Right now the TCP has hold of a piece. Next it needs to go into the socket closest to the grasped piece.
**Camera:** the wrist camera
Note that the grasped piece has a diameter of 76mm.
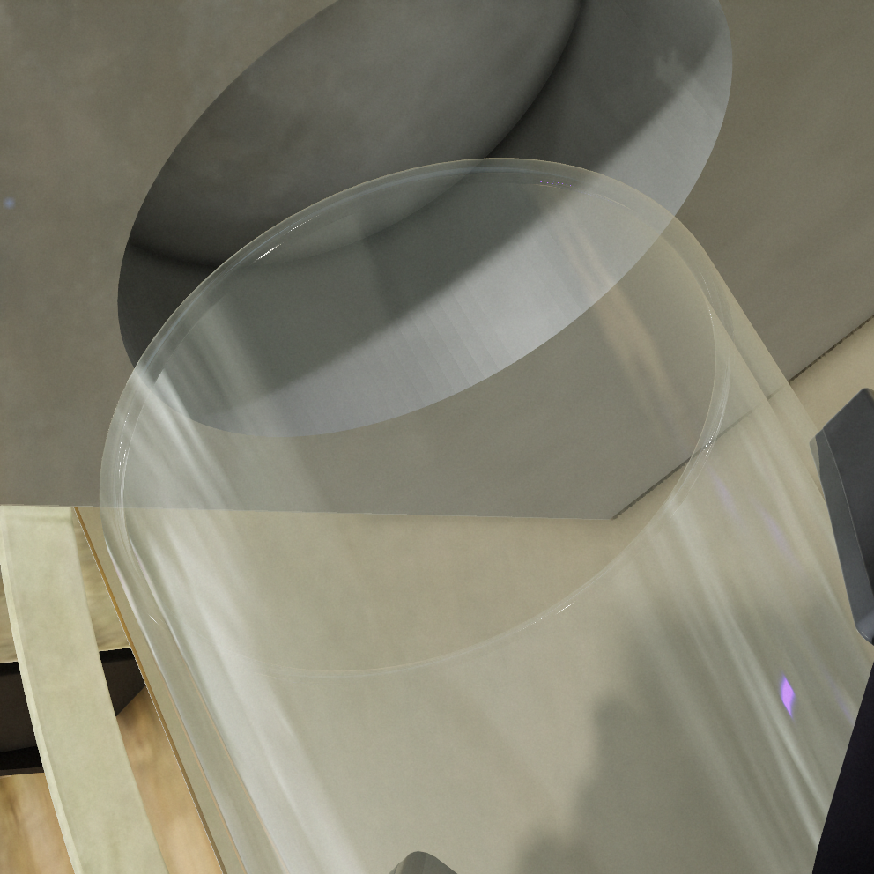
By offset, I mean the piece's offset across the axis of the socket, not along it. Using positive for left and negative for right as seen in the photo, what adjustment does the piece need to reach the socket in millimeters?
-14 mm

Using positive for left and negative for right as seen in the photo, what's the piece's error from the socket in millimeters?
+14 mm

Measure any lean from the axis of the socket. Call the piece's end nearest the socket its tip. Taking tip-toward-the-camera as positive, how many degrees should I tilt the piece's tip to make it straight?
21 degrees

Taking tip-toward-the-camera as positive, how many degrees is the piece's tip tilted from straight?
-21 degrees

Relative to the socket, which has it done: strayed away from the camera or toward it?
away

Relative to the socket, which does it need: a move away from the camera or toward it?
toward

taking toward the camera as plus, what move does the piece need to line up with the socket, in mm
+7 mm
